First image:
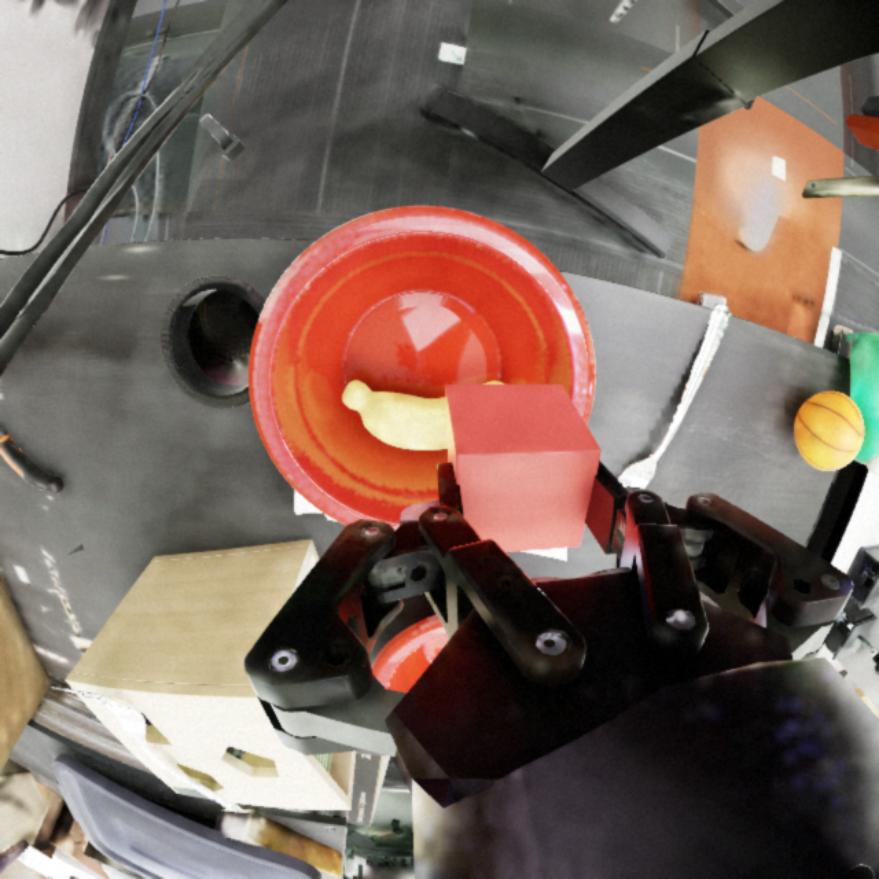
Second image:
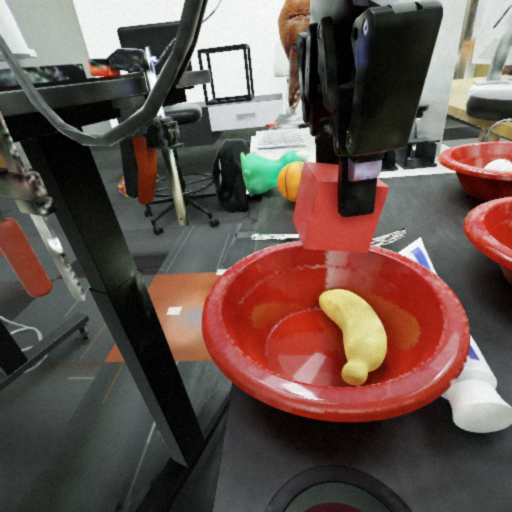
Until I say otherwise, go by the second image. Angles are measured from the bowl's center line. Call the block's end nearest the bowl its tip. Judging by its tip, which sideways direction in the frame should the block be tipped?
Right

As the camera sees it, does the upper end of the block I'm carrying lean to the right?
Yes

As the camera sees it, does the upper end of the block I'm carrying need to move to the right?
No

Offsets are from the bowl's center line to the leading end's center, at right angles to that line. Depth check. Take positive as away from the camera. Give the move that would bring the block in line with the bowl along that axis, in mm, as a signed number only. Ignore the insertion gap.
-35

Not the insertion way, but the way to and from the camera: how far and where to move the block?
35 mm closer to the camera

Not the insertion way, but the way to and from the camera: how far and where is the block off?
35 mm too far from the camera

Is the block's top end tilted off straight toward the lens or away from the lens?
Away from the lens, 3.9 degrees.

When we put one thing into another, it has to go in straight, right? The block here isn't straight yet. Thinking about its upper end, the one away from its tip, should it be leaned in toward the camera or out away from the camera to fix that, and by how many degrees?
In toward the camera, 3.9 degrees.
